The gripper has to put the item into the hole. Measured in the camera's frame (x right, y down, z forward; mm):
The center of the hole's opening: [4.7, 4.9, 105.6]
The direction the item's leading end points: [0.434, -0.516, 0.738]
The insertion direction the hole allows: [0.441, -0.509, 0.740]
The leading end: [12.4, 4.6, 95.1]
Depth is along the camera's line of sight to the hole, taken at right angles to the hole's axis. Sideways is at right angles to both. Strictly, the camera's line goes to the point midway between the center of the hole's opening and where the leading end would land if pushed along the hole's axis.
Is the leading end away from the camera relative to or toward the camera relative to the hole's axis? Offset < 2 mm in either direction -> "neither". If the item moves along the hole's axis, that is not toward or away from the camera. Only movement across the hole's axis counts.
Toward
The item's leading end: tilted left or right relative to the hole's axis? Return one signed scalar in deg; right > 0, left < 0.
-0.5
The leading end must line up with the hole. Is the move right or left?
Left
